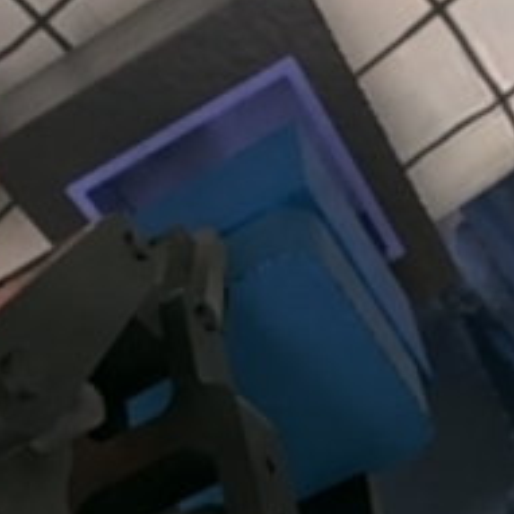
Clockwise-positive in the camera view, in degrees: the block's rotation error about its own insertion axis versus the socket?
-1.6°

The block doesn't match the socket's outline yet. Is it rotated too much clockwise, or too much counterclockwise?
It's rotated too much counterclockwise.

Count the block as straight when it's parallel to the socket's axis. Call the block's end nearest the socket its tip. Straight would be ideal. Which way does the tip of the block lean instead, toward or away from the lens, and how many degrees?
Away from the lens, 3.2°

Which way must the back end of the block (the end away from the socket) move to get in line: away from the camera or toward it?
Away from the camera

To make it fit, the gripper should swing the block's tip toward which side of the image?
Left

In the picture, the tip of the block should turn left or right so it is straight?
left
